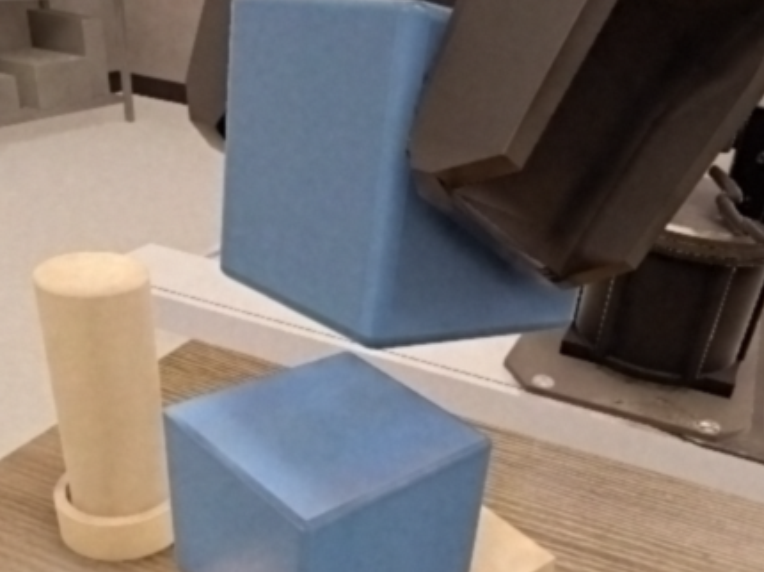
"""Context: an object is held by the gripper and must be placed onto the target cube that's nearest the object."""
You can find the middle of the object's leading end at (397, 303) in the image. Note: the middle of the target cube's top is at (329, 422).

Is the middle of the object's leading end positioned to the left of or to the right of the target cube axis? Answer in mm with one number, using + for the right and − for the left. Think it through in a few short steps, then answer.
Lower end at (397, 303), target cube at (329, 422)
Gap along the axis ≈ 16.1 mm
Pushed straight on, it lands at (386, 420)
Its miss has a component of 56.6 px to the right
Scale that way ≈ 8.01 px/mm
Offset = 56.6 / 8.01 = 7.1 mm
Final answer: 7.1
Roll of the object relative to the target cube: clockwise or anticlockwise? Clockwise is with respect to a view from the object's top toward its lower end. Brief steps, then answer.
Across its lower end, its midline runs from (282, 310) to (488, 296)
Matched to the target cube, that would run from (287, 312) to (483, 295)
So it's rolled about 3° clockwise
Final answer: Clockwise
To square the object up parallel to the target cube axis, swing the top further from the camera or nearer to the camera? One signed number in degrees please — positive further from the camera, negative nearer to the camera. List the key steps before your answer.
If it were straight, the object would be seen about 66° from end-on
It's seen about 76° from end-on
Its top leans 76 - 66 = 10° further from the camera, so its lower end points nearer to the camera
Final answer: -10
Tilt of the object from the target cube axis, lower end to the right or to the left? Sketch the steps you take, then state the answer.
Lower end at (397, 303)
20 mm back along its center line: (422, 118)
If it were straight, that would be at (413, 121)
The difference has a component of 10.5 px to the right
At about 9.65 px/mm, that's 10.5 / 9.65 = 1.1 mm
Its top leans asin(1.1 / 20) = 3° that way, so its lower end points to the left
Final answer: Left
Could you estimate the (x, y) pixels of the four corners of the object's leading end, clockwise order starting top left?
(213, 274), (414, 268), (576, 331), (369, 356)
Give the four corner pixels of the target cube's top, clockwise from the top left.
(156, 405), (349, 346), (498, 438), (302, 532)
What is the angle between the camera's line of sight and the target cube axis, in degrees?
58
